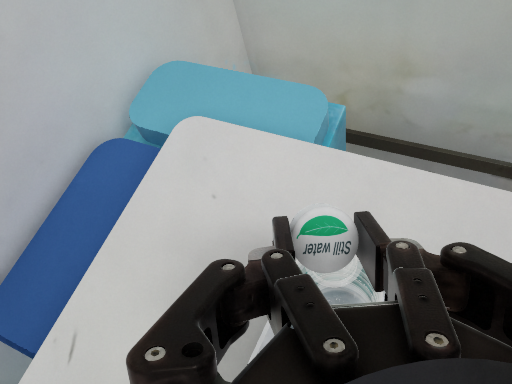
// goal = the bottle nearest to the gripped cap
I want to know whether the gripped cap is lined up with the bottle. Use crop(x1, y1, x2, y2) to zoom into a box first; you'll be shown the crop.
crop(260, 150, 390, 280)
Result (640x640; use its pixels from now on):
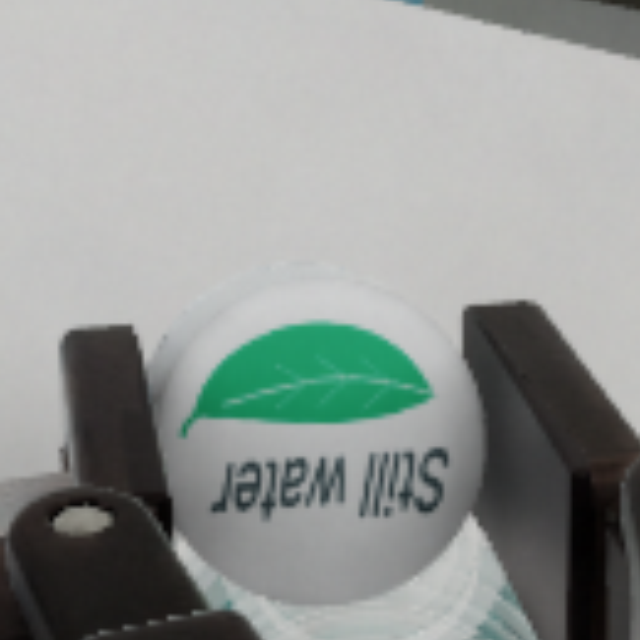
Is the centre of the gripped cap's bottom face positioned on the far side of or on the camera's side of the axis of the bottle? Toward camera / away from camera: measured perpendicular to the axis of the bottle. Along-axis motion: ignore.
far side
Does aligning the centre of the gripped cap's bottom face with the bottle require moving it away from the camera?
no
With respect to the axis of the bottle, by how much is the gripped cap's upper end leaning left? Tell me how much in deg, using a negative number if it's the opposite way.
-8
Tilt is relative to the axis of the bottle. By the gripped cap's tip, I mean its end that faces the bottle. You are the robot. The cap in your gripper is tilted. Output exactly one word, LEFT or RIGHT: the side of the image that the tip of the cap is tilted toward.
LEFT
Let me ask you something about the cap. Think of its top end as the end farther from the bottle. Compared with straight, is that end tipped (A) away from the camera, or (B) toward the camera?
B
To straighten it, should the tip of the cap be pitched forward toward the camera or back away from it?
The tip should be pitched forward toward the camera.
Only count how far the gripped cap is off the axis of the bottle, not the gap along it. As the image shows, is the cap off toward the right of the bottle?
No
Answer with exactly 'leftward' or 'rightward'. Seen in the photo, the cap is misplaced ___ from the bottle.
leftward
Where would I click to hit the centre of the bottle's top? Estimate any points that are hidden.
(355, 476)
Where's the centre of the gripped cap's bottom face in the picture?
(297, 422)
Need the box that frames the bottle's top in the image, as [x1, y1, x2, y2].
[233, 366, 480, 594]
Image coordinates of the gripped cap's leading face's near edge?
(300, 583)
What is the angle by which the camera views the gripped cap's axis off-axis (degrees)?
11 deg
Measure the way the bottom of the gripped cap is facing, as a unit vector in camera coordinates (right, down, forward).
[0.01, -0.02, 1.00]
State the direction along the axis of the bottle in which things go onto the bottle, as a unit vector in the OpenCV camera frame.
[0.18, 0.48, 0.86]
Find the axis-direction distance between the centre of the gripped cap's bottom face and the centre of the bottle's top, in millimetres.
10 mm
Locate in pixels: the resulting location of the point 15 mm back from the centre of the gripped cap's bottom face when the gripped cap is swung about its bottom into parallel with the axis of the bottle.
(289, 360)
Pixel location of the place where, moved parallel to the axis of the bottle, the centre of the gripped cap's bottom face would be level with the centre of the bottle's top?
(302, 460)
